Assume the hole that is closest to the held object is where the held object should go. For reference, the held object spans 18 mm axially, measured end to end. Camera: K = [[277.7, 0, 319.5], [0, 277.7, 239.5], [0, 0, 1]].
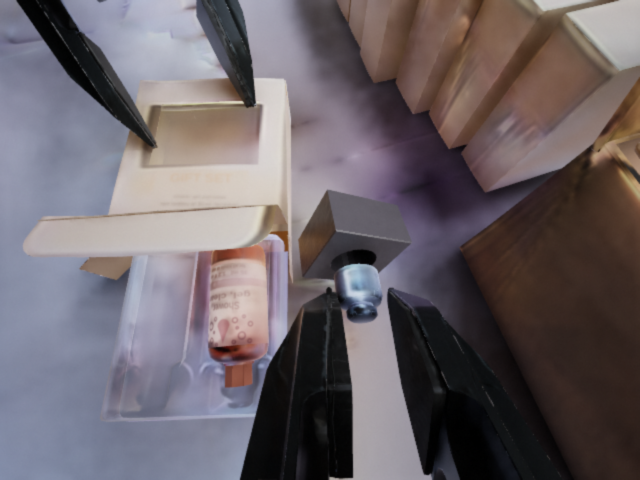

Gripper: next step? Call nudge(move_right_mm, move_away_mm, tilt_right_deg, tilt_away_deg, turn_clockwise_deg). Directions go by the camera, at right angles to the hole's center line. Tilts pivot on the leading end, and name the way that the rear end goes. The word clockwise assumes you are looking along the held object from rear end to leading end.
nudge(0.3, 0.9, 4, 3, 0)
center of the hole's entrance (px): (353, 262)
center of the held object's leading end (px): (355, 274)
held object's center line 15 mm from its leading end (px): (361, 310)
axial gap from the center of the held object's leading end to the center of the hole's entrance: 6 mm
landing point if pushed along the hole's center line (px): (352, 261)
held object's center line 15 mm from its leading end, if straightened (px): (364, 310)
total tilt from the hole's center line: 5°
